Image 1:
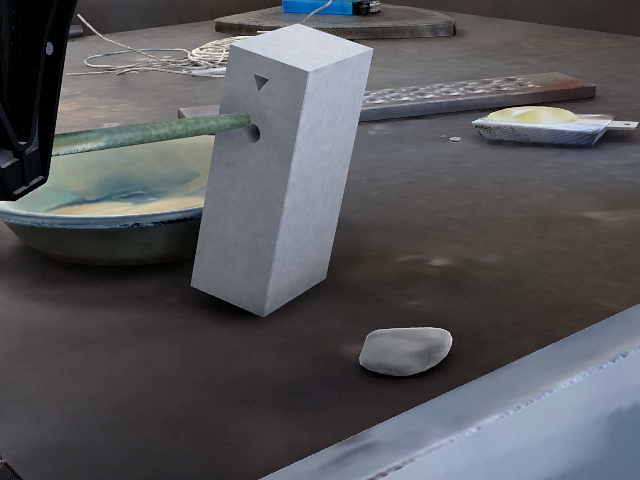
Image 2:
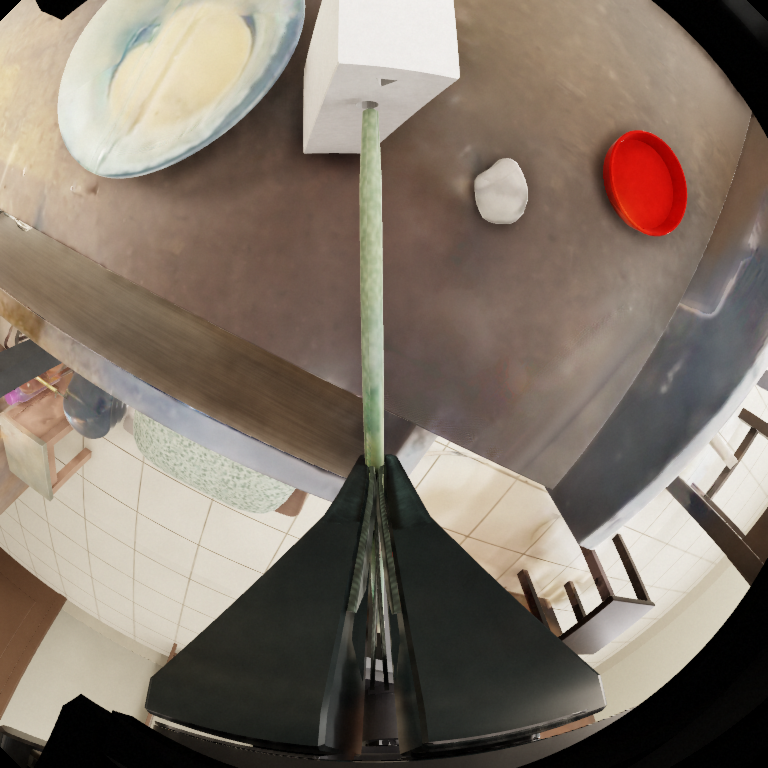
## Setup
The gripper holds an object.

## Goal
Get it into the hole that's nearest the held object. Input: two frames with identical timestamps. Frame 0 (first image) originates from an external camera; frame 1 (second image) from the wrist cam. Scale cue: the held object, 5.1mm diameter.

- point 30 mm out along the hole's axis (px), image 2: (369, 211)
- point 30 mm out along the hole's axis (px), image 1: (192, 157)

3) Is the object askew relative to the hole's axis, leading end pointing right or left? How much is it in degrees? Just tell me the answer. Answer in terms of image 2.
right, 1°
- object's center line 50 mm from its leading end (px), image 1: (138, 134)
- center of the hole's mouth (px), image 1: (251, 133)
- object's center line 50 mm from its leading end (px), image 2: (371, 304)
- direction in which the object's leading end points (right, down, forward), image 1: [0.49, -0.15, 0.86]
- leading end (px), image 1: (246, 119)
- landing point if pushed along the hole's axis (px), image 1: (252, 117)
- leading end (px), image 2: (370, 109)
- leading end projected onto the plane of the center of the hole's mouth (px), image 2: (370, 98)
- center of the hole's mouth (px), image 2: (367, 104)

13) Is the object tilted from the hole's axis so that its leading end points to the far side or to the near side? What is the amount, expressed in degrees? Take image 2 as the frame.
far side, 8°

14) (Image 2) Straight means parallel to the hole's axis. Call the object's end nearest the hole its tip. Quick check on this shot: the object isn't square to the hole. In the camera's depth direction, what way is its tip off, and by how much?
Away from the camera, 8°
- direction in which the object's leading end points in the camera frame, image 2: [-0.01, -0.97, -0.25]

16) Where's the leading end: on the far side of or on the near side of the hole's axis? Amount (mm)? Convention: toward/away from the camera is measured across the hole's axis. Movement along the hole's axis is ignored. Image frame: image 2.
near side, 4.6 mm

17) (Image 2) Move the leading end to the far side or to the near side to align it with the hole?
far side
